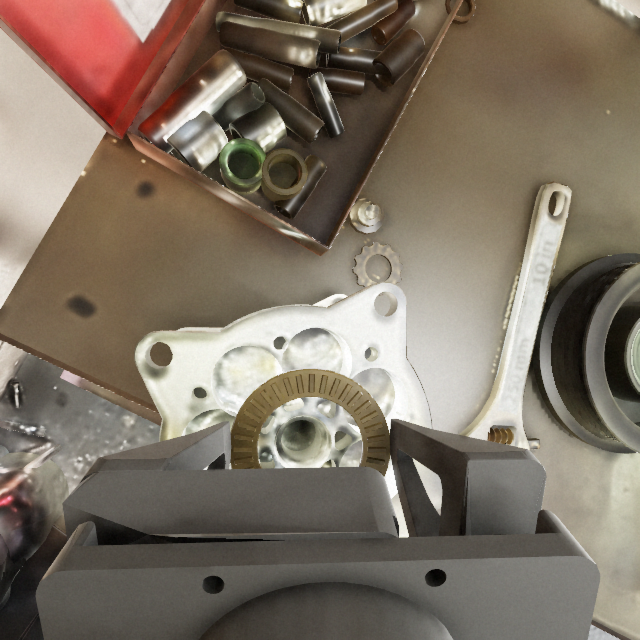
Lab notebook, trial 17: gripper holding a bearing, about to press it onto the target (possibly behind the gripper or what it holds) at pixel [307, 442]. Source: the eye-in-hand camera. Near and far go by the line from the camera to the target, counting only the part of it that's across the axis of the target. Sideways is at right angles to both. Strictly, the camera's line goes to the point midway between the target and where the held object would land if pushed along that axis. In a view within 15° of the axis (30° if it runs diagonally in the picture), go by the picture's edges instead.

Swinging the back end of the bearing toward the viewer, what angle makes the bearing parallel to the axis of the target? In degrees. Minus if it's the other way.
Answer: 0
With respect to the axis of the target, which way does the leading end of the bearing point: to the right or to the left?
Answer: right
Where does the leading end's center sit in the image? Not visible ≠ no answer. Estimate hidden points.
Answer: (310, 447)
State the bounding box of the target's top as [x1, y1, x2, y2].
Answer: [126, 275, 466, 622]
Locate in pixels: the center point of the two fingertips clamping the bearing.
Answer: (310, 434)
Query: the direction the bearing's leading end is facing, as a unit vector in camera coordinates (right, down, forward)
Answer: [-0.04, -0.08, 1.00]
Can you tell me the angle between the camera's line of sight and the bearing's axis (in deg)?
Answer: 20°
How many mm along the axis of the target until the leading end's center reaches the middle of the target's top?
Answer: 9.6 mm
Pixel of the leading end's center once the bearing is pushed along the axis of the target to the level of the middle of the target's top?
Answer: (306, 441)
